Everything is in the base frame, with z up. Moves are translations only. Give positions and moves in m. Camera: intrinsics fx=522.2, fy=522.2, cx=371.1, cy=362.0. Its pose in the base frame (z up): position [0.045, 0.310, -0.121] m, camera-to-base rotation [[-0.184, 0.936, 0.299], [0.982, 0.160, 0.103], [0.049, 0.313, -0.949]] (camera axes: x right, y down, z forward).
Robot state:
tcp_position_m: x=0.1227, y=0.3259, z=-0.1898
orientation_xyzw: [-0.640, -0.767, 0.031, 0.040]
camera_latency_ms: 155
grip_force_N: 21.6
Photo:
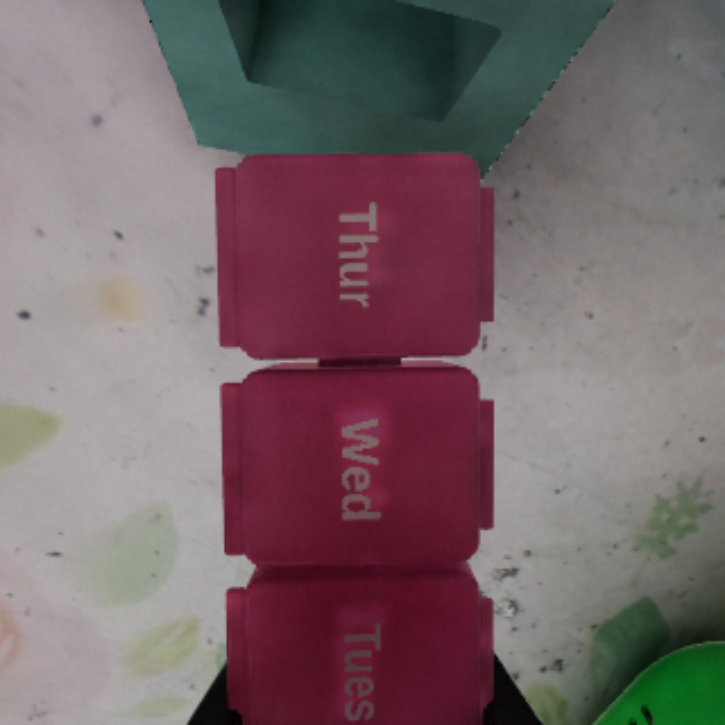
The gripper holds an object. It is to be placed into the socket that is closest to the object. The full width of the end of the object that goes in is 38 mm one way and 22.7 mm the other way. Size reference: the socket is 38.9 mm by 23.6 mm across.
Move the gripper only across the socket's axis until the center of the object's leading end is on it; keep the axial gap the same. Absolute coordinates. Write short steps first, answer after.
Now at x=0.1227, y=0.3259, z=-0.1898
Move by x=-0.0018, y=-0.0038, z=0.0040
x: 0.1227 - 0.0018 = 0.1209
y: 0.3259 - 0.0038 = 0.3221
z: -0.1898 + 0.0040 = -0.1858
=> x=0.1209, y=0.3221, z=-0.1858

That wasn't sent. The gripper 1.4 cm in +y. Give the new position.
x=0.1227, y=0.3399, z=-0.1898
